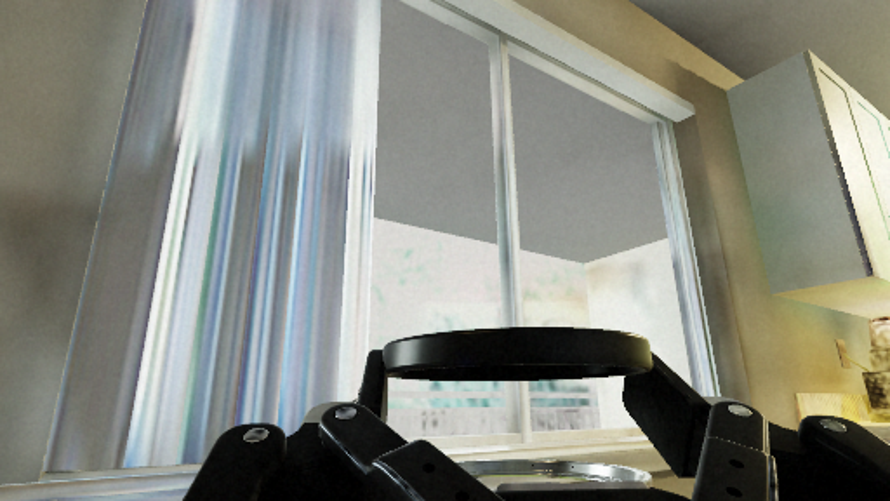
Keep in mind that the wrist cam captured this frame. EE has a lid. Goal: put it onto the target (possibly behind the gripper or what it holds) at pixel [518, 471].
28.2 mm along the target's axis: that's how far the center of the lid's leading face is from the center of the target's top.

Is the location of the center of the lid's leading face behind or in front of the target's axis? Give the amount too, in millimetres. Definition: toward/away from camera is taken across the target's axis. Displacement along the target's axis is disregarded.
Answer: Hard to tell from this view: somewhere between 13.0 mm in front and 6.0 mm behind. I'd look again from closer, or from another side.

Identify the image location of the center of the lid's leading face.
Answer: [513, 375]

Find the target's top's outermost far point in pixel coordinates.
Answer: [517, 459]

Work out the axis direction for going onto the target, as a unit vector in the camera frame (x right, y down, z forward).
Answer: [0.01, 0.95, -0.31]

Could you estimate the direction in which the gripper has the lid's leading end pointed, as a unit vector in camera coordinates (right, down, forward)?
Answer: [0.01, 0.95, -0.31]

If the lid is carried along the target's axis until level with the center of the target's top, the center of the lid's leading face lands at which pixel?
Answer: [518, 473]
